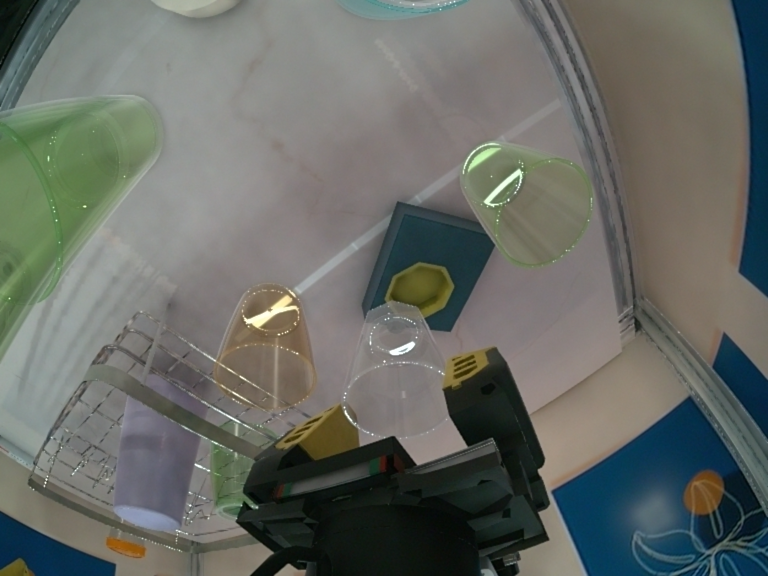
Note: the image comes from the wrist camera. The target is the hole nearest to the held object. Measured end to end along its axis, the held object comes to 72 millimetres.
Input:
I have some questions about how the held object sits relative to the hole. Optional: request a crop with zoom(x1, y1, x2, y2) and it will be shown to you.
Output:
zoom(300, 220, 530, 450)
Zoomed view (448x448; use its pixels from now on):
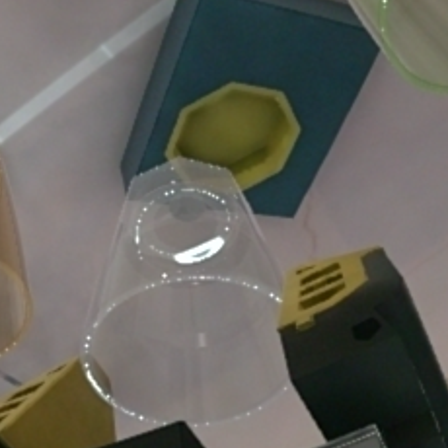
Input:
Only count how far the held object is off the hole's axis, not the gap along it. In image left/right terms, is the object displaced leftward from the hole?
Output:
Yes
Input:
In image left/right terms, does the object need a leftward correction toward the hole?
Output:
No
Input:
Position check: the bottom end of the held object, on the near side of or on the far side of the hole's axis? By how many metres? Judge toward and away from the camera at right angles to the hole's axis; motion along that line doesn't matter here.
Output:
Near side, 0.0102 m
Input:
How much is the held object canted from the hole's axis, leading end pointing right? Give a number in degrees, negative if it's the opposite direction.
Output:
6
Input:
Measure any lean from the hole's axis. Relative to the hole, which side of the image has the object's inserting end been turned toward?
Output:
Right
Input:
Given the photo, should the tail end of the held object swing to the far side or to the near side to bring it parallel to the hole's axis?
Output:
Far side
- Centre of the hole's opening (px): (234, 141)
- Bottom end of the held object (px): (184, 212)
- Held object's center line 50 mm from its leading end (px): (191, 306)
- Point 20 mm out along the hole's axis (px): (247, 171)
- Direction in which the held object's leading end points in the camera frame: [-0.02, -0.47, 0.88]
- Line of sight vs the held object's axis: 35°
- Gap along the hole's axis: 0.0395 m
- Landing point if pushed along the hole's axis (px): (164, 147)
